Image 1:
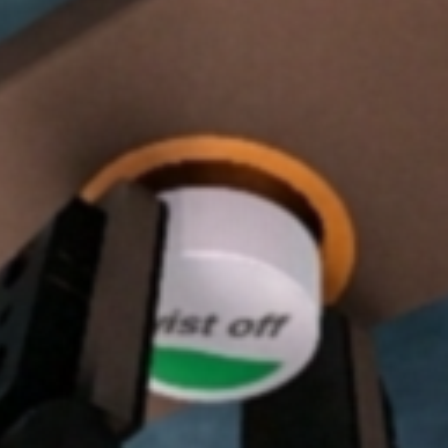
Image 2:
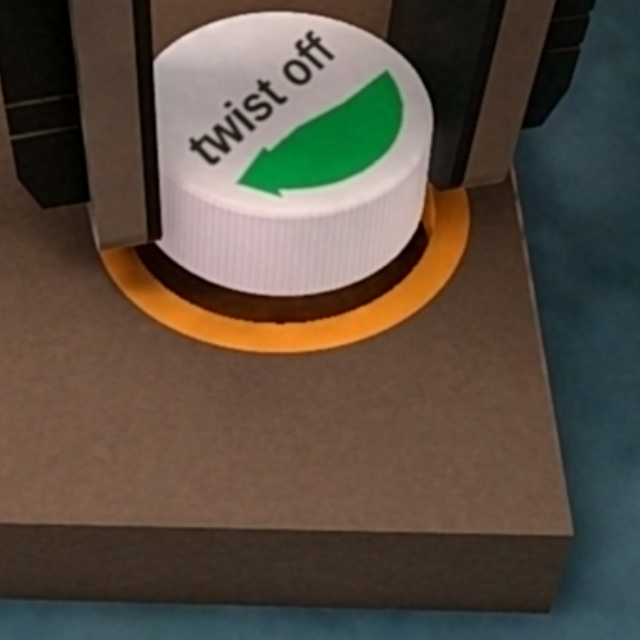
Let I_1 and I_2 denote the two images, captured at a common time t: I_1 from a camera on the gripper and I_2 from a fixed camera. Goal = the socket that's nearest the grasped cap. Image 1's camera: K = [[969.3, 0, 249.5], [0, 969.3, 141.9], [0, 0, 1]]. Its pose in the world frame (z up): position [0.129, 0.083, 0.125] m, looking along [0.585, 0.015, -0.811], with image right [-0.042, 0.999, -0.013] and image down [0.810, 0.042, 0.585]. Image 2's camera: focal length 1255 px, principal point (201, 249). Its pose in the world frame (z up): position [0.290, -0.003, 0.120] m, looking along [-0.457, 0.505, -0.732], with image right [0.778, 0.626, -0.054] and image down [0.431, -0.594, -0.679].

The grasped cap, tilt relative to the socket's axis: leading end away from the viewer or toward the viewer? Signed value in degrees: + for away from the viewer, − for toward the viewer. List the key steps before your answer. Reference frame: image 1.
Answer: If it were straight, the grasped cap would be seen about 43° from end-on
It's seen about 47° from end-on
Its rear end leans 47 - 43 = 4° away from the viewer, so its leading end points toward the viewer
Answer: -4

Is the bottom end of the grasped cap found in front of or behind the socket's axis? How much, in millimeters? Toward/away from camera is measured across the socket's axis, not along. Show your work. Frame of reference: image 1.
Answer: Image 1: leading end at (208, 268), socket at (210, 253)
Image 2: leading end at (278, 183), socket at (279, 205)
Let g be the gap along the axis, d the offset away from image 1's camera, and s the offset to the right in image 1
s ≈ -0.1 mm
In image 1 it looks 2.3 mm out along the axis: 0.67 g + 0.74 d = 2.3
In image 2 it looks 2.5 mm out along the axis: 0.7 g - 0.44 d + 0.55 s = 2.5
Solving: g = 3.6 mm, d = -0.1 mm
Answer: 0.1 mm in front
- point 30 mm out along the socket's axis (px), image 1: (199, 414)
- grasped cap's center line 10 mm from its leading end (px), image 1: (205, 321)
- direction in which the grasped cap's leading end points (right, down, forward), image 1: [0.01, -0.64, 0.77]
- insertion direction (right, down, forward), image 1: [0.01, -0.58, 0.81]
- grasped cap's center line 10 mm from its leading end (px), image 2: (282, 119)
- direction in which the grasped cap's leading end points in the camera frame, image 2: [0.00, 0.65, 0.76]
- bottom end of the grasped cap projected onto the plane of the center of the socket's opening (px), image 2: (278, 205)
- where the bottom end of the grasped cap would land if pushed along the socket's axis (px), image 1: (210, 252)
